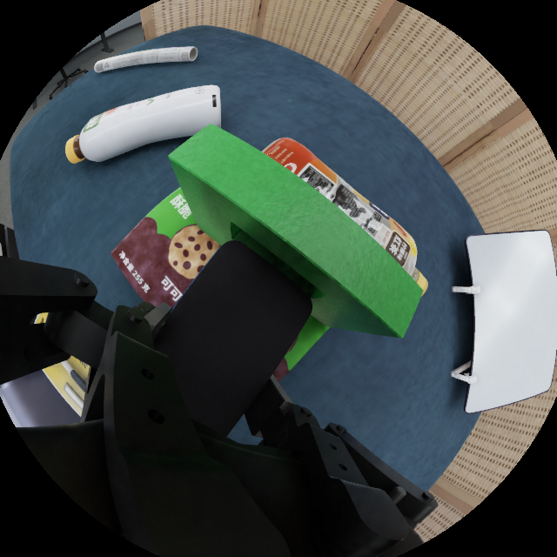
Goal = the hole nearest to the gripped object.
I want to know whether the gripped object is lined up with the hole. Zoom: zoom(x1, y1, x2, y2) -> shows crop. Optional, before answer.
zoom(130, 150, 380, 400)
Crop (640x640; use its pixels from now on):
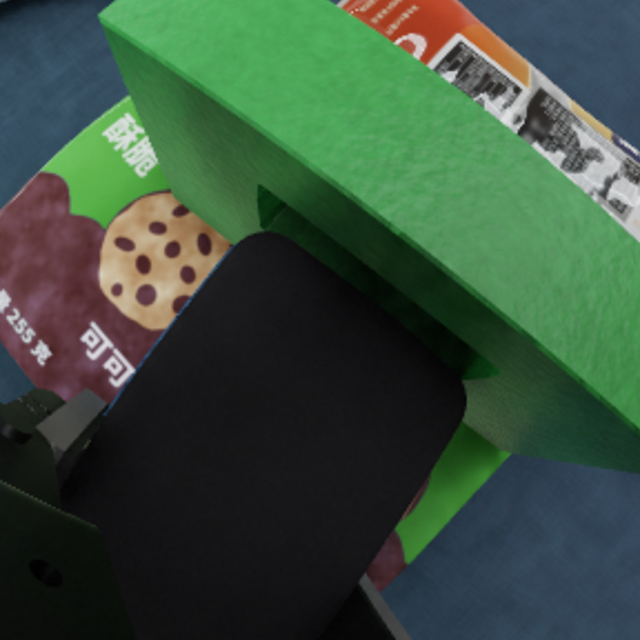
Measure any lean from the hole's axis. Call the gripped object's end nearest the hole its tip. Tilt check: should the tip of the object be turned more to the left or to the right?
right
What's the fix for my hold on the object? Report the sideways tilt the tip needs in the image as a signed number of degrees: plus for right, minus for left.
2°
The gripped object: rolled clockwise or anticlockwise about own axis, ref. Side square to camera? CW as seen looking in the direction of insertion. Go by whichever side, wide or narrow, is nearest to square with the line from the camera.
clockwise
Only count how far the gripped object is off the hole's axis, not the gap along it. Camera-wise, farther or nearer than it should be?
Farther
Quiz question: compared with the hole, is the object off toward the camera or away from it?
Away from it
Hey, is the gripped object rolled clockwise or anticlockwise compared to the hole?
clockwise
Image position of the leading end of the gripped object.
[361, 306]
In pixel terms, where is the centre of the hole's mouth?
[369, 292]
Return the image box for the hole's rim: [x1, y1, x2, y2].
[255, 180, 506, 381]
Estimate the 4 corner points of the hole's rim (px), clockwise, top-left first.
[255, 180], [506, 375], [459, 381], [259, 226]
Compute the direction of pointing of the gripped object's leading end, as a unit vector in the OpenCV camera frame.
[0.55, -0.80, 0.24]
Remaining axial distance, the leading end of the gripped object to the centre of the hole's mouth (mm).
2.4 mm
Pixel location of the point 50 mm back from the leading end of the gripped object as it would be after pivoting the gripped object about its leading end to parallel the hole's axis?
[204, 513]
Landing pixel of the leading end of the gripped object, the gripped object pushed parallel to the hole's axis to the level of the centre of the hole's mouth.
[368, 297]
